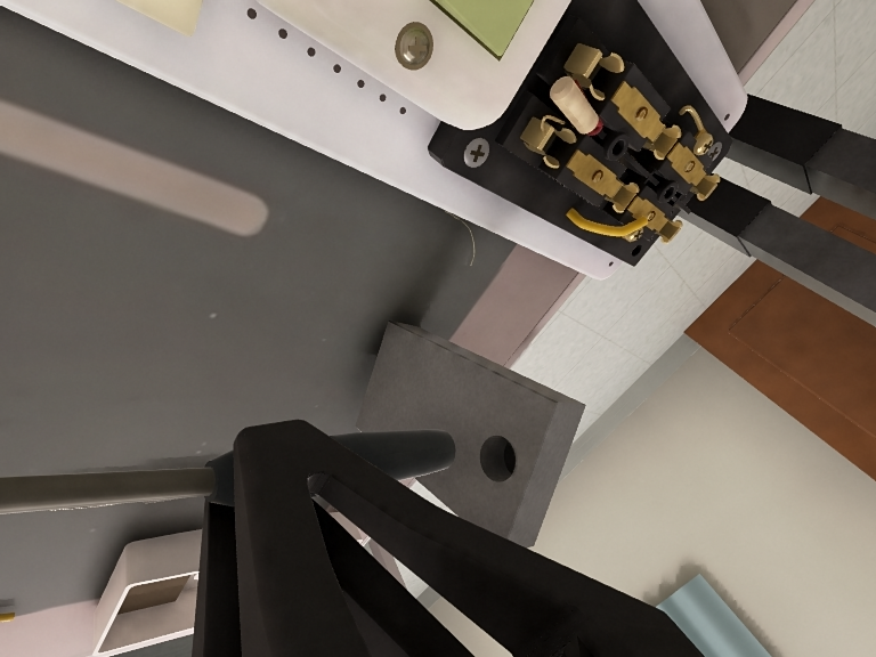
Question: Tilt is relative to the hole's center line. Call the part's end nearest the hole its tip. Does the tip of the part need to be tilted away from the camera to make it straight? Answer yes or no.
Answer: no
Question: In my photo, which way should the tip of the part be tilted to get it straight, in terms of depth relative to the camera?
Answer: Toward the camera
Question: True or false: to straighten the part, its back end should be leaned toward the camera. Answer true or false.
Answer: false
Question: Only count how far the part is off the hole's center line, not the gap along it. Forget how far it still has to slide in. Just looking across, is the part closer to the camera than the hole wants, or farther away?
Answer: farther away
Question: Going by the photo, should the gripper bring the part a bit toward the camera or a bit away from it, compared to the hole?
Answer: A bit toward the camera, 1.9 mm.
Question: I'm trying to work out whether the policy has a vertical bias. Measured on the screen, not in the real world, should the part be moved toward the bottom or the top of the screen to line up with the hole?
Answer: Bottom
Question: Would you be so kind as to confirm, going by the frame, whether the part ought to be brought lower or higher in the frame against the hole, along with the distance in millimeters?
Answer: Lower, 3.3 mm
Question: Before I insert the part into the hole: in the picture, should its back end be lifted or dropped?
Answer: Lifted
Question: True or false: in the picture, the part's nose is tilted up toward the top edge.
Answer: True
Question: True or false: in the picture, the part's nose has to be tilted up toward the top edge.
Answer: False
